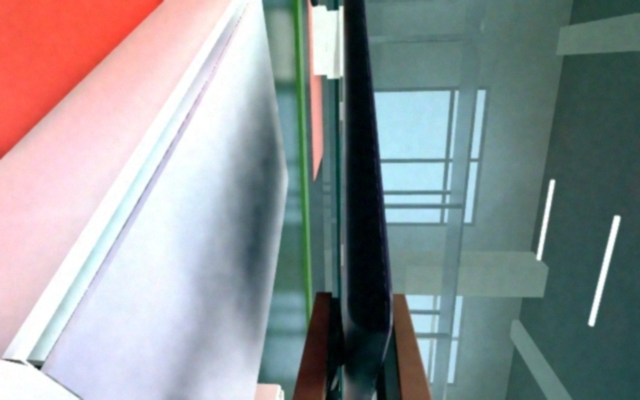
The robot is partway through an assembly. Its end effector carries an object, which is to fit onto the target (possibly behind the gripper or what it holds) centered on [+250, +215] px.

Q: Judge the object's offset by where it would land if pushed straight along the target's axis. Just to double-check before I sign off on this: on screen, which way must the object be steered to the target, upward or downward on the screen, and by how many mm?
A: Downward, 10 mm
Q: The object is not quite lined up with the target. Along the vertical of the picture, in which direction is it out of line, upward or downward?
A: Upward
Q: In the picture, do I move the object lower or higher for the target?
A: Move it lower in the picture.
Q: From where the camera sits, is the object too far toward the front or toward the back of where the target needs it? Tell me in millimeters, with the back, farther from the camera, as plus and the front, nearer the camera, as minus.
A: +12 mm
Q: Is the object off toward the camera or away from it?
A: away
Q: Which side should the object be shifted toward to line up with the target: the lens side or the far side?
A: the lens side
